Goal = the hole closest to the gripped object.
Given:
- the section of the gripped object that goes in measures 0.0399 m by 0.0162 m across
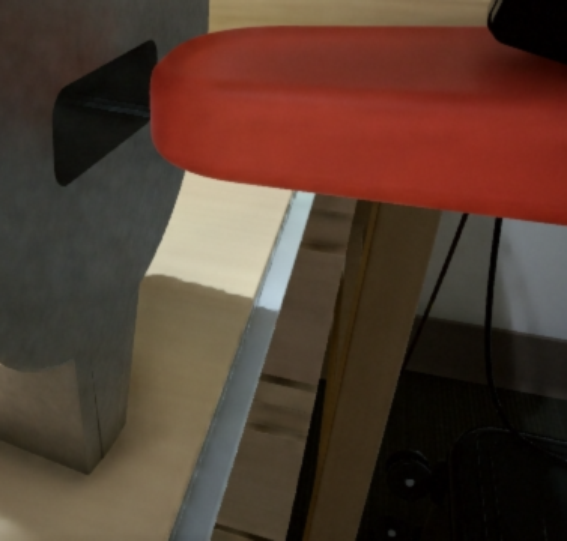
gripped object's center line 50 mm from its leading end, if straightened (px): [477, 143]
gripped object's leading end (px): [159, 93]
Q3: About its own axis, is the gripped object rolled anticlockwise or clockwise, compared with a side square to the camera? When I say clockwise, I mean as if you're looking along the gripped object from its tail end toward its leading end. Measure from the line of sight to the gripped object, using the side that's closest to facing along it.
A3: anticlockwise
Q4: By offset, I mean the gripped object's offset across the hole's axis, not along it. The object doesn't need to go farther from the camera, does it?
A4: Yes, it does.
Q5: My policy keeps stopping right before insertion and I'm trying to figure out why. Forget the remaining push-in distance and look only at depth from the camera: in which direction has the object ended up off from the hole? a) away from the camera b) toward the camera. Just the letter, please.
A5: b
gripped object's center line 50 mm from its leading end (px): [483, 111]
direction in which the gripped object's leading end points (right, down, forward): [-0.93, -0.14, 0.35]
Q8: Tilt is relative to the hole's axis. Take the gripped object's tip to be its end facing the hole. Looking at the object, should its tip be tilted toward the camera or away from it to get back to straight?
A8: away
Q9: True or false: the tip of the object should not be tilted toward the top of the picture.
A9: False
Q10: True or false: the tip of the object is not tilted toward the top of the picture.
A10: True
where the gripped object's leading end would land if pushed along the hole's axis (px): [105, 84]
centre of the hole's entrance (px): [110, 107]
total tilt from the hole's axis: 7.1°
